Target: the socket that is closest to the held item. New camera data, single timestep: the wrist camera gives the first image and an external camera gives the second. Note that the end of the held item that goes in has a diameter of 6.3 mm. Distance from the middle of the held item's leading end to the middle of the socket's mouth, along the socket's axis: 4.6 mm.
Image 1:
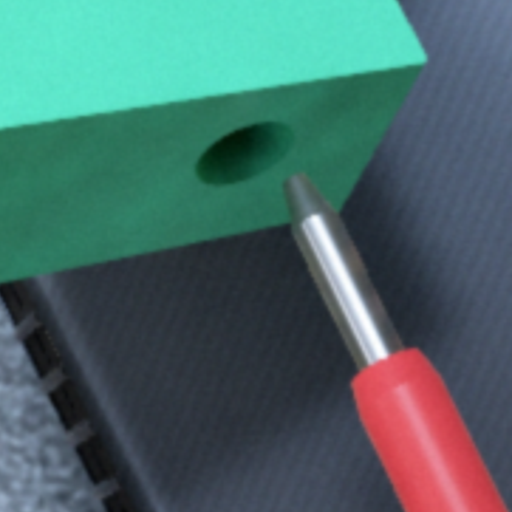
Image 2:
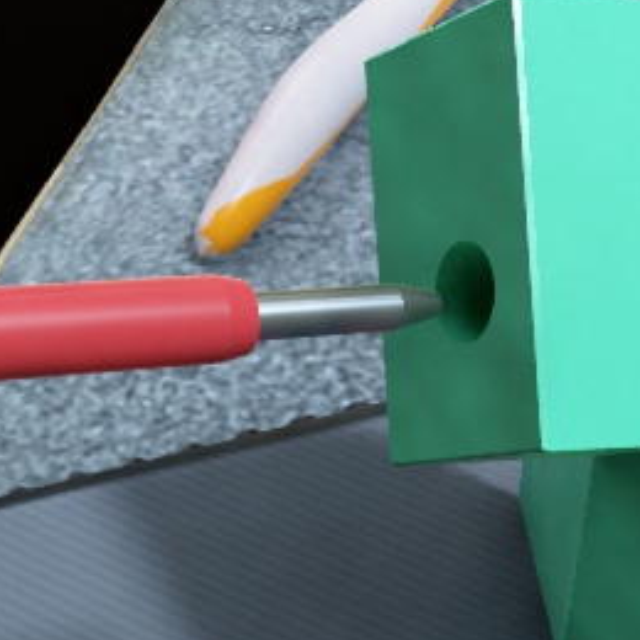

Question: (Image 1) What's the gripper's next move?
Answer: Swing the held item's tail end 5.2° toward the camera, pivoting on its leading end. Move the held item 2.5 mm left and 1.7 mm away from the camera. Then push it straight in.
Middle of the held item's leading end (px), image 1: (293, 179)
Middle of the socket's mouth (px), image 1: (245, 154)
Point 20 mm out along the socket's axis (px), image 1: (349, 370)
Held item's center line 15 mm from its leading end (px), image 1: (376, 349)
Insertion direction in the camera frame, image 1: [-0.44, -0.82, 0.37]
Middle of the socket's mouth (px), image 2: (464, 292)
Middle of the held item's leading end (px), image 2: (436, 304)
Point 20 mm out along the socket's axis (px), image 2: (246, 291)
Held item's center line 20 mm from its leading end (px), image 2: (201, 320)
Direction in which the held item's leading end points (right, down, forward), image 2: [0.90, -0.11, 0.42]
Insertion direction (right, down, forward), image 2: [0.87, -0.07, 0.49]
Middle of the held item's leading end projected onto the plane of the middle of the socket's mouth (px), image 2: (484, 304)
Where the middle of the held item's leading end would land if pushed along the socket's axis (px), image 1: (270, 131)
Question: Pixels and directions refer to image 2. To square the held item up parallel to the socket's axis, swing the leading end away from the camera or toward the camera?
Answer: Away
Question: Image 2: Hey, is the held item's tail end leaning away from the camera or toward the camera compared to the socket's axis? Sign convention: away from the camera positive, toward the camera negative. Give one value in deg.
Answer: 4.0
